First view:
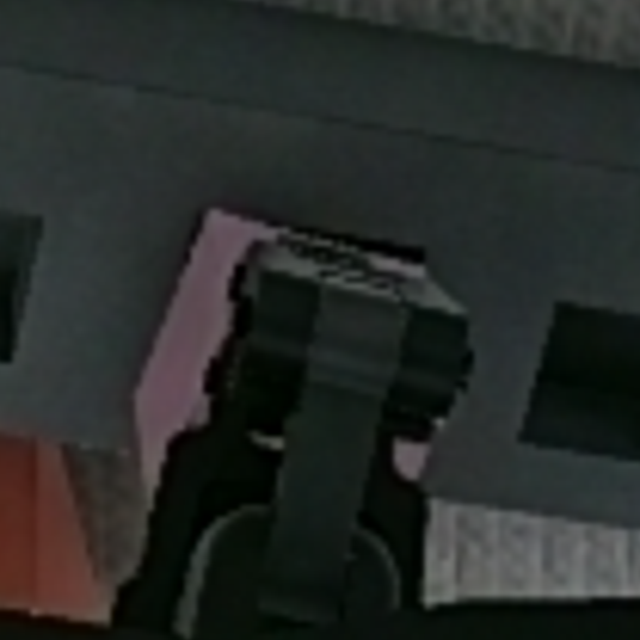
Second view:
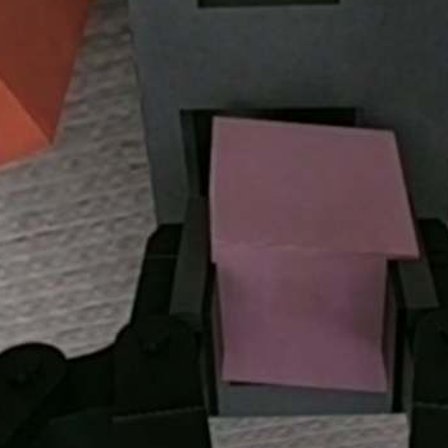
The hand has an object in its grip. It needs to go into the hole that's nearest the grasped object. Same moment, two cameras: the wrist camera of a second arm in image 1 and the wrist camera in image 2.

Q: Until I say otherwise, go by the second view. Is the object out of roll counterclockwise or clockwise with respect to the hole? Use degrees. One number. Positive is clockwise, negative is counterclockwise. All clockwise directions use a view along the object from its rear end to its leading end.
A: 6.6
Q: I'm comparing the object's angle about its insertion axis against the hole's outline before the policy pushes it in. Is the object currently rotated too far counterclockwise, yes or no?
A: No.
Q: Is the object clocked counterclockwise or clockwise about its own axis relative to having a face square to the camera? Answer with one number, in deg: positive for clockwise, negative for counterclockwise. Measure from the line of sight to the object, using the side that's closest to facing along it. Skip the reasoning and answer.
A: 7.5
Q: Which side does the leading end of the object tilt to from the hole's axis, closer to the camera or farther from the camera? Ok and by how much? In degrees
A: farther, 0.9 deg
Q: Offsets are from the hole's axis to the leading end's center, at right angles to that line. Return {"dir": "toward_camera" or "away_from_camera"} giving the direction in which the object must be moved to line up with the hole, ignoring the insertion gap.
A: {"dir": "away_from_camera"}
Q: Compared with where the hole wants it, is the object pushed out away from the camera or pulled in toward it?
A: Pulled in
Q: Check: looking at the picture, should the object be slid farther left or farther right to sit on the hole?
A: Farther left
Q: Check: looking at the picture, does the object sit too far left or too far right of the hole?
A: Too far right
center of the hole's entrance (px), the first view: [285, 332]
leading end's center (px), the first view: [278, 333]
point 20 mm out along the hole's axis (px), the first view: [296, 401]
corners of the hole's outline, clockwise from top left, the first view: [194, 210], [427, 248], [373, 450], [145, 415]
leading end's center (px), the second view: [296, 194]
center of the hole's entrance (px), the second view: [274, 179]
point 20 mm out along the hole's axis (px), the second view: [275, 245]
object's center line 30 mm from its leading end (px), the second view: [299, 301]
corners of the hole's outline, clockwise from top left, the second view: [179, 109], [366, 104], [360, 242], [193, 246]
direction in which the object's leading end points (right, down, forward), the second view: [0.00, -0.62, 0.79]
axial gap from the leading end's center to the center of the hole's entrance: 8 mm
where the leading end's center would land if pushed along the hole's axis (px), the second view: [294, 169]
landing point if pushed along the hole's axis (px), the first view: [274, 306]
